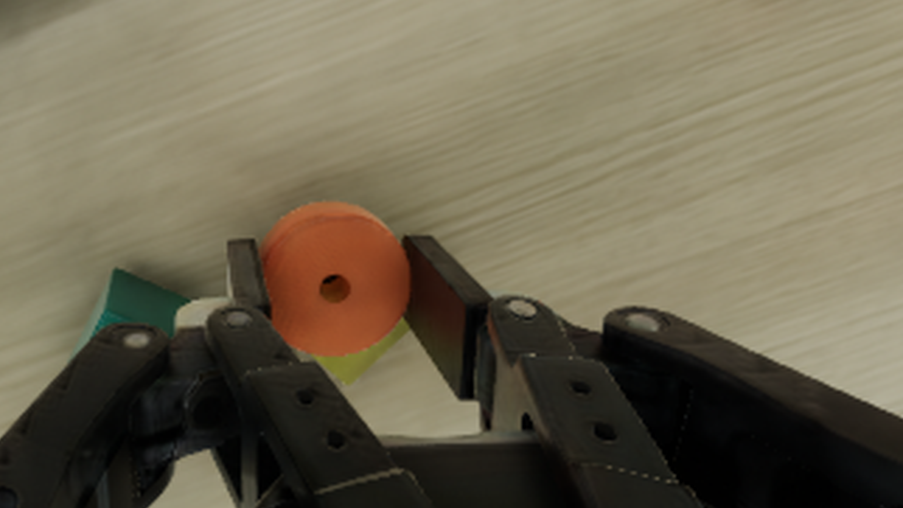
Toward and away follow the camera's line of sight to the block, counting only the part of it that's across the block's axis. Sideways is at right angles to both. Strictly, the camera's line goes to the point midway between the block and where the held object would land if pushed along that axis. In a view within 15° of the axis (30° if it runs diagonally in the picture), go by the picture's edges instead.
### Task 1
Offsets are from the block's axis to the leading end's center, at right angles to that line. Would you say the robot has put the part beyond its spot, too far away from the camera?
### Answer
No

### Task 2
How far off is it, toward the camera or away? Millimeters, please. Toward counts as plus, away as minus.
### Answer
+16.8 mm
